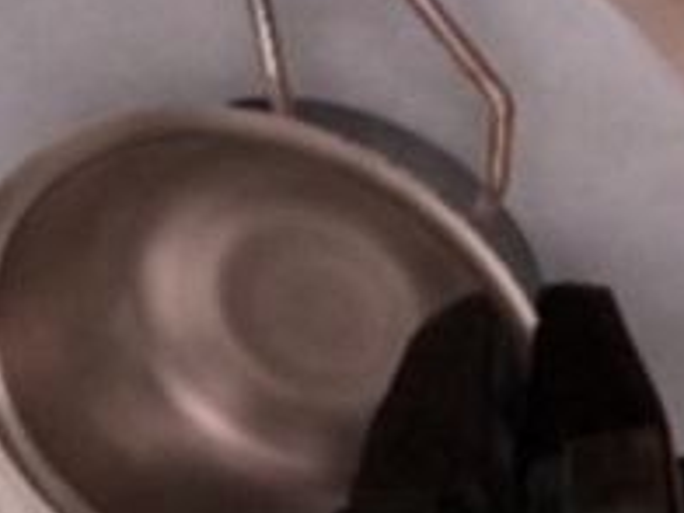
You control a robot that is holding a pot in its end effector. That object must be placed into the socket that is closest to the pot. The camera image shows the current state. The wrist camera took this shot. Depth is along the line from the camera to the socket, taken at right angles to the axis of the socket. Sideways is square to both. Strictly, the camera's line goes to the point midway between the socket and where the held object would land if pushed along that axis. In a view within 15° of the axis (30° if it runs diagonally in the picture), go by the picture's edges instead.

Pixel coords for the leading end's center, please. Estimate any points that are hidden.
[323, 311]
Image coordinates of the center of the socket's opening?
[332, 292]
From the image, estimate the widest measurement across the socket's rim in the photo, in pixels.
448
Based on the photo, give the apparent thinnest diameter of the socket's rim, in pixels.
320
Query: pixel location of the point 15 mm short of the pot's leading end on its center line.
[291, 357]
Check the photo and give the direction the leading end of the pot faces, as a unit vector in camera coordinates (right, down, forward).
[0.17, -0.50, 0.85]
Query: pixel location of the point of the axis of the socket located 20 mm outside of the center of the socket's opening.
[295, 368]
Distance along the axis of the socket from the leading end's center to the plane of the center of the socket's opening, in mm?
6.0 mm
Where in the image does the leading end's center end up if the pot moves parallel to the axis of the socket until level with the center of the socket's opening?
[333, 290]
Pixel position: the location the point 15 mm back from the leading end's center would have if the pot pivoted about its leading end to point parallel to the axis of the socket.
[294, 369]
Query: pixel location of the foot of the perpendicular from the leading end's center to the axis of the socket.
[322, 314]
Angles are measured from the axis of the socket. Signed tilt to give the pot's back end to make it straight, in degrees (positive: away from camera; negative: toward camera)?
+8°
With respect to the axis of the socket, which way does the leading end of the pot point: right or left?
right
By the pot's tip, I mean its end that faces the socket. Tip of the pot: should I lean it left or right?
Left.
